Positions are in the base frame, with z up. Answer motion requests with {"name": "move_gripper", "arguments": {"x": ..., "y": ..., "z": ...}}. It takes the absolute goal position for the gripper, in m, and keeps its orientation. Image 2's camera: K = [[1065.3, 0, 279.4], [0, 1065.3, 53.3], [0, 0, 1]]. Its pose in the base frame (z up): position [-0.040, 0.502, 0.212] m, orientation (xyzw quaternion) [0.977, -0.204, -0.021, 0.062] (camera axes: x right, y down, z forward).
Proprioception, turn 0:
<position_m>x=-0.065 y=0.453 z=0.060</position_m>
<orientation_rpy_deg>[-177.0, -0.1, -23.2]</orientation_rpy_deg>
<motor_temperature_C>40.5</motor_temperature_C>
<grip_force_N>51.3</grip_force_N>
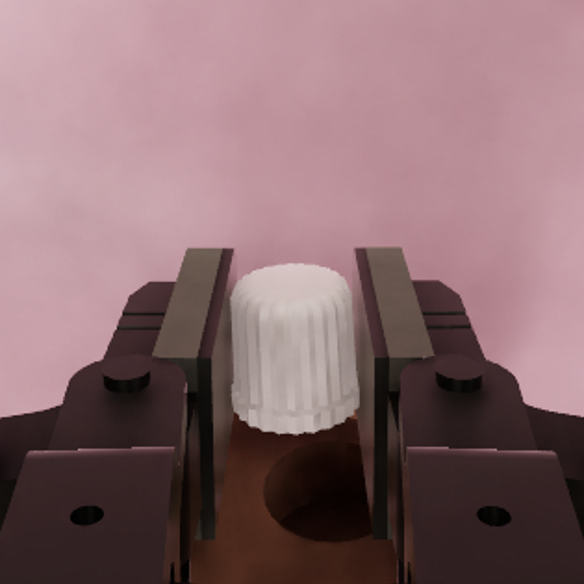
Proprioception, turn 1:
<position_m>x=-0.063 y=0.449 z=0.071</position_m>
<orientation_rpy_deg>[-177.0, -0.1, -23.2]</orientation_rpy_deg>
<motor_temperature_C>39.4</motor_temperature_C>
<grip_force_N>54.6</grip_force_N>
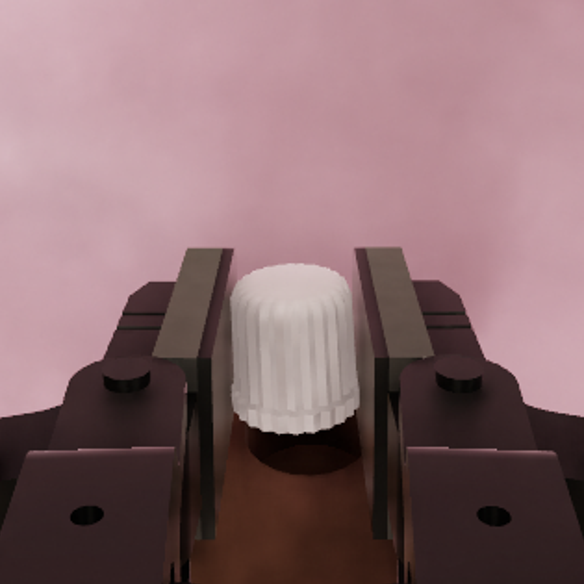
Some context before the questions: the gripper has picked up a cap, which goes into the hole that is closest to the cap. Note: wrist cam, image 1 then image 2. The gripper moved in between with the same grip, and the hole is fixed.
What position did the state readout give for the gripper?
x=-0.063 y=0.449 z=0.071
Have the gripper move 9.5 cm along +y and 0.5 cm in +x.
{"name": "move_gripper", "arguments": {"x": -0.058, "y": 0.544, "z": 0.071}}
